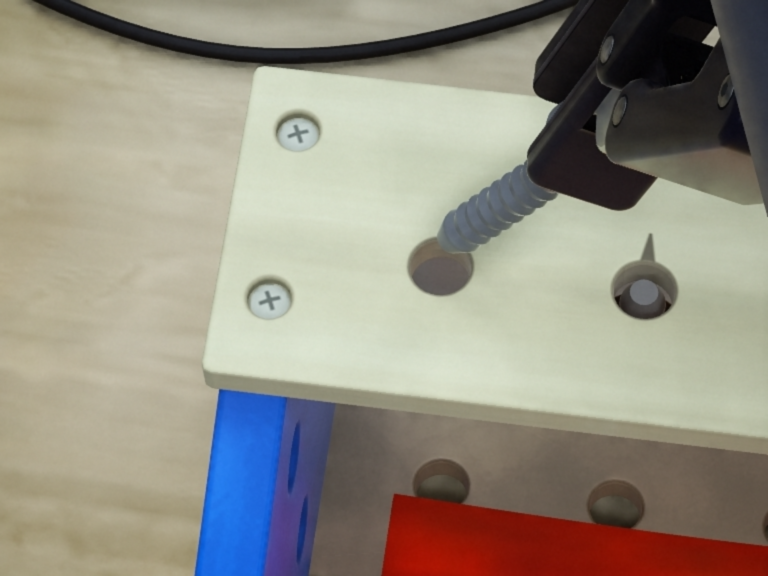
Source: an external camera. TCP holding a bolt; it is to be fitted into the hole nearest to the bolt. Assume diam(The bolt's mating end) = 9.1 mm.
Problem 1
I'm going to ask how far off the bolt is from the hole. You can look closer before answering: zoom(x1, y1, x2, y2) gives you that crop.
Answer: zoom(340, 70, 580, 310)
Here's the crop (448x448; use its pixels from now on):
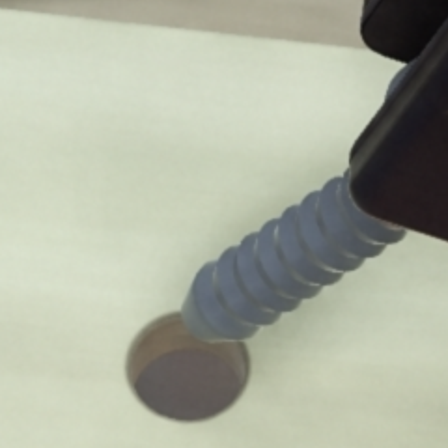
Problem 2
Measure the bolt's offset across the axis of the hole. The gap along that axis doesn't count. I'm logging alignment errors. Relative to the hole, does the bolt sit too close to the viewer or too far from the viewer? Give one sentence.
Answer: It sits too far from the viewer.
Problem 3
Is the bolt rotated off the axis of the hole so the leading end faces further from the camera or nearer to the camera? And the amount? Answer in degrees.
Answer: 3.7 degrees nearer
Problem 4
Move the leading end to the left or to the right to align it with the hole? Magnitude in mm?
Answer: 1.5 mm left
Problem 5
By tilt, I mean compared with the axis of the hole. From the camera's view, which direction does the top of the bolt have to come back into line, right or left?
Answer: Left
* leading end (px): x=202, y=317
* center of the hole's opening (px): x=187, y=366
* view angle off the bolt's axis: 47.0 degrees
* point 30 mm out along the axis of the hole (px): x=187, y=234
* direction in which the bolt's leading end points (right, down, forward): [-0.60, 0.39, 0.70]
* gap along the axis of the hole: 6.6 mm
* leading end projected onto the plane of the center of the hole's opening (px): x=202, y=346
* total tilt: 37.7 degrees
